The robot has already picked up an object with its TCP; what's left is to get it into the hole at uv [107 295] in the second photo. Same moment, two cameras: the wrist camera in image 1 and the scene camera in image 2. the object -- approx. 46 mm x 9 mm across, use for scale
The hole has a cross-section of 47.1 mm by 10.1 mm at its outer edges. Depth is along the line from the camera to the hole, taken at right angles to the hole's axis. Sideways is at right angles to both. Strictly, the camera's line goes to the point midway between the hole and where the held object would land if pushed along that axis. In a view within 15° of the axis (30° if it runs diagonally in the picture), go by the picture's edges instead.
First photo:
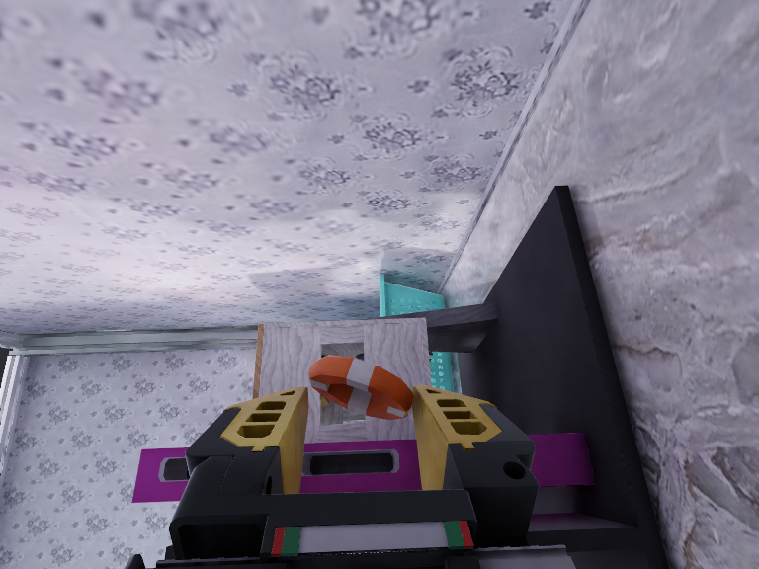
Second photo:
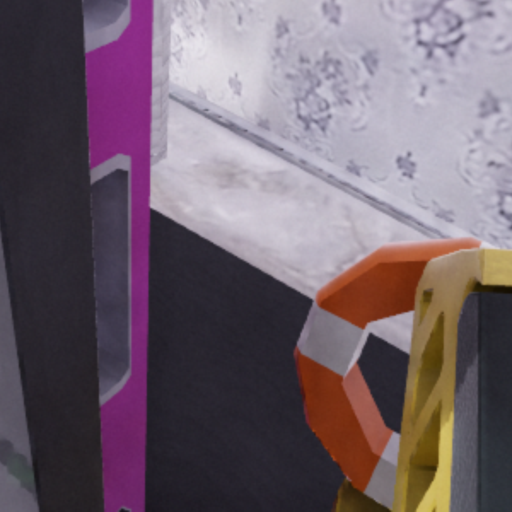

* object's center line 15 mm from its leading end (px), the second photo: (398, 362)
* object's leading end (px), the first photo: (359, 404)
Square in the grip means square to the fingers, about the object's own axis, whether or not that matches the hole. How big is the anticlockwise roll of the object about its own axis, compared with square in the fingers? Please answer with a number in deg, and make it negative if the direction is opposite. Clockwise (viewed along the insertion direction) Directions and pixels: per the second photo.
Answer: -19.8
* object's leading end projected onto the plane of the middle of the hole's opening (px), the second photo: (202, 255)
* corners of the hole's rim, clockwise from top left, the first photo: (302, 453), (394, 450), (394, 471), (301, 475)
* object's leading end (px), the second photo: (310, 317)
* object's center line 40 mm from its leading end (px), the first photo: (361, 375)
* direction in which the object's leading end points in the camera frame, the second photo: [-0.79, -0.38, 0.48]
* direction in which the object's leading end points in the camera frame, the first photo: [-0.05, 0.53, 0.85]
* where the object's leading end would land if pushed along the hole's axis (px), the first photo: (361, 410)
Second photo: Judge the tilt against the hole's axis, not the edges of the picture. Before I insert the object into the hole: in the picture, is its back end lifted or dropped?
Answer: Lifted
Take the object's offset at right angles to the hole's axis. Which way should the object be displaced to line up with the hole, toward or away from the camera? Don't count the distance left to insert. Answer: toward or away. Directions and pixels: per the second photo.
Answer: toward
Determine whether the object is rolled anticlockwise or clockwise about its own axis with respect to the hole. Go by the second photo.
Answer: clockwise
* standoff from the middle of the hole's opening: 23 mm
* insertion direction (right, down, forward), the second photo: [-0.71, -0.38, 0.60]
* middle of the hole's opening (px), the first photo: (348, 462)
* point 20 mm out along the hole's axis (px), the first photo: (345, 461)
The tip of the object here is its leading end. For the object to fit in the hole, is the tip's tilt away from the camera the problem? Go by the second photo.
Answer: No
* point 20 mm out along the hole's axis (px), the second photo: (204, 362)
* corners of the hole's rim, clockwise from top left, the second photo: (78, 191), (128, 162), (129, 373), (90, 406)
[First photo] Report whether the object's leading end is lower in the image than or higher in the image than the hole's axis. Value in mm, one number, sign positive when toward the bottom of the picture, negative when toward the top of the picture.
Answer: -26
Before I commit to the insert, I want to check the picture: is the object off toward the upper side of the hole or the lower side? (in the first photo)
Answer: It's off toward the upper side in the picture.
